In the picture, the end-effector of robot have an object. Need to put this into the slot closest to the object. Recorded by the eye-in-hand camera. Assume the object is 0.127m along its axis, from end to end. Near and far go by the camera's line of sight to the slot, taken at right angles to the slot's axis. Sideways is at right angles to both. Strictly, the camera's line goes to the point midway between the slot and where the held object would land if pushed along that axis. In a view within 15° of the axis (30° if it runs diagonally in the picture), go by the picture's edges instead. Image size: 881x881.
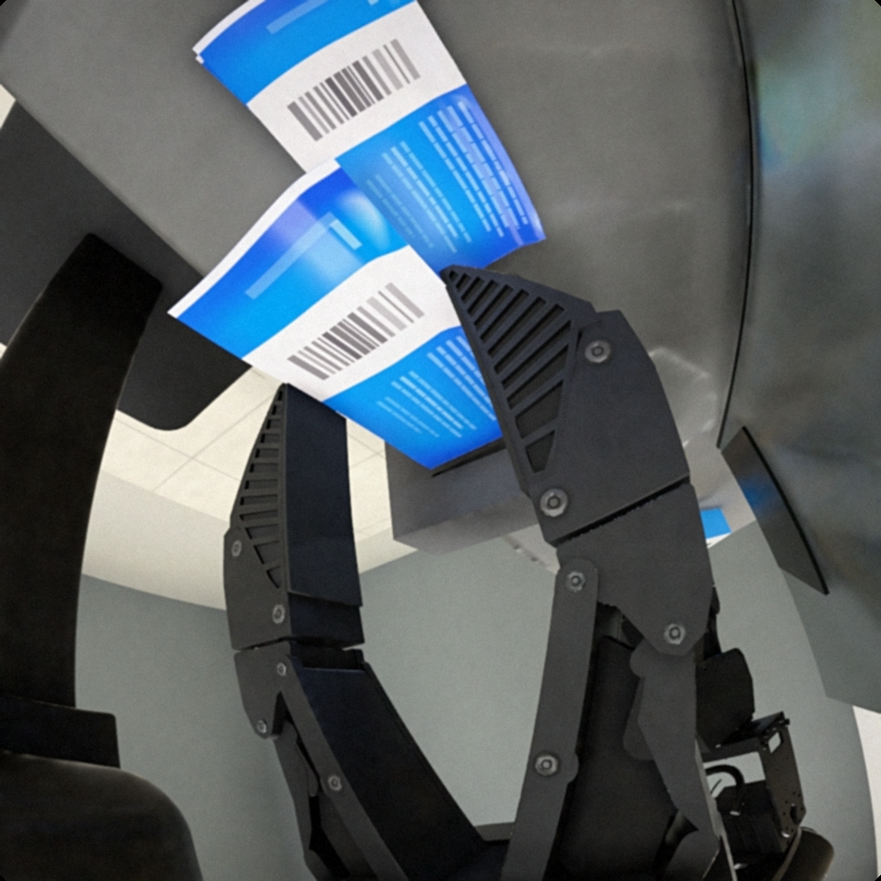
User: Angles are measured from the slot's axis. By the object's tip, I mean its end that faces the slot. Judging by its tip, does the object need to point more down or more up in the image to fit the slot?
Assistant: down
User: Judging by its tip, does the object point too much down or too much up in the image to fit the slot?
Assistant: up
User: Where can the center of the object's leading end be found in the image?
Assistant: x=487, y=443
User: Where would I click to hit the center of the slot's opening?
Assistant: x=489, y=450
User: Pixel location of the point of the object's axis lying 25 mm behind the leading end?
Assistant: x=459, y=420
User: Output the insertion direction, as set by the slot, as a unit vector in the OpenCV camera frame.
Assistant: [0.49, 0.40, 0.77]
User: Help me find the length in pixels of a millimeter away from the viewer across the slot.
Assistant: 2.0
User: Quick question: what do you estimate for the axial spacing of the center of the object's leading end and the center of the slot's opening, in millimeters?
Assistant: 4.0 mm
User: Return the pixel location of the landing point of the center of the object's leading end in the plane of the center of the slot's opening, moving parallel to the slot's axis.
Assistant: x=491, y=447
